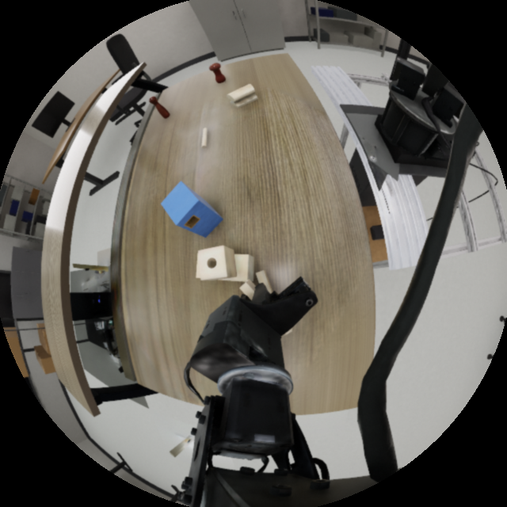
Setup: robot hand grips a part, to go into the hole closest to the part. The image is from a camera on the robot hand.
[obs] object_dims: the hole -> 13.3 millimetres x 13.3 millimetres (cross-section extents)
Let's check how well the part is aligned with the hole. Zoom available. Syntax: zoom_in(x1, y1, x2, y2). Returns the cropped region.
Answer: zoom_in(140, 190, 280, 330)
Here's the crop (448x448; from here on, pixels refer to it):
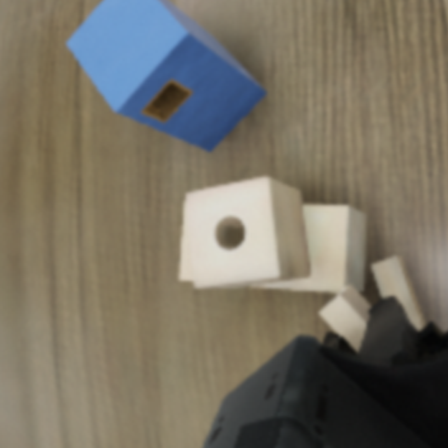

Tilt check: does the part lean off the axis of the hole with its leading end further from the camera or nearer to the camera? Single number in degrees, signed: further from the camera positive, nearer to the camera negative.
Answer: -12

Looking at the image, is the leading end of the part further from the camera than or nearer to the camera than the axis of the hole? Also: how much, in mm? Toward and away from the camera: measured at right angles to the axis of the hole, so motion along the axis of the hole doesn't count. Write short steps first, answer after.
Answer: Leading end at (334,298), hole at (167,101)
Gap along the axis ≈ 88.6 mm
Pushed straight in, it lands at (173,110)
Its miss has a component of 11.0 px further from the camera
Scale that way ≈ 1.55 px/mm
Offset = 11.0 / 1.55 = 7.1 mm
Answer: Further, 7.1 mm

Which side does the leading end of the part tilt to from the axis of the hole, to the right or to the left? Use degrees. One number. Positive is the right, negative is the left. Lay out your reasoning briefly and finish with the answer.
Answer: Leading end at (334,298)
10 mm back along its center line: (356,321)
If it were straight, that would be at (355,321)
The difference has a component of 0.3 px to the right
At about 3.24 px/mm, that's 0.3 / 3.24 = 0.1 mm
Its back end leans asin(0.1 / 10) = 1° that way, so its leading end points to the left
Answer: -1

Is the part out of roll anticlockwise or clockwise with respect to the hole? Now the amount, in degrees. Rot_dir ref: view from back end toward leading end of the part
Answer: Unclear from this view: somewhere between 1° anticlockwise and 38° anticlockwise. I'd look again from closer, or from another side.

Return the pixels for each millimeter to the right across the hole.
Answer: 2.9

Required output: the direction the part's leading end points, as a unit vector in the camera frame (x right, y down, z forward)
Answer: [-0.67, -0.74, 0.04]

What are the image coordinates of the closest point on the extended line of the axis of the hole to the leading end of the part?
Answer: (332,294)
